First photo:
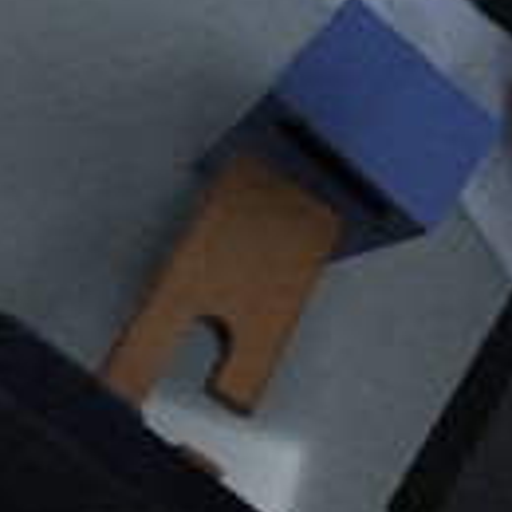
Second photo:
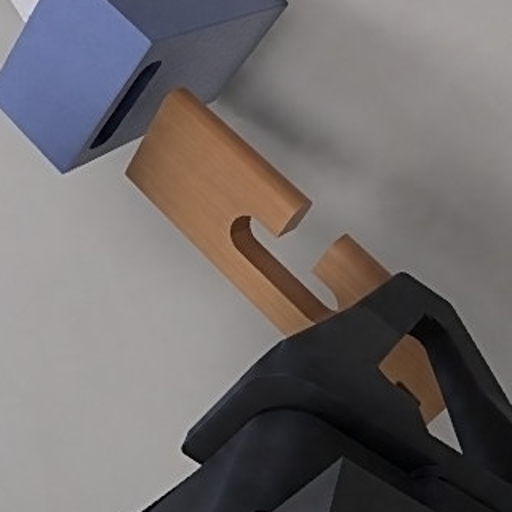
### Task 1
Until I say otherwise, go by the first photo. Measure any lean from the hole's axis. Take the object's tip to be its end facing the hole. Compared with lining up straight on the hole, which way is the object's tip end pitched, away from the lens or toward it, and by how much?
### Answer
Away from the lens, 9°

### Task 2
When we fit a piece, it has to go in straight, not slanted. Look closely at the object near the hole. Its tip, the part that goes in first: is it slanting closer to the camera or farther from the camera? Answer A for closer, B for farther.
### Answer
B

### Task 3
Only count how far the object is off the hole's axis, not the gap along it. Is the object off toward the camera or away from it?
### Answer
away

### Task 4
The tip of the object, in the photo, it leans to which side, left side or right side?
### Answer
left

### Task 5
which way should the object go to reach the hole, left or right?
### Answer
right

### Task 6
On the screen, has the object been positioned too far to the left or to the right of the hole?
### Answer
It has been positioned too far to the left.

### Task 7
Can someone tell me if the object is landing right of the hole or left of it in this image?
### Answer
It's landing left of it.
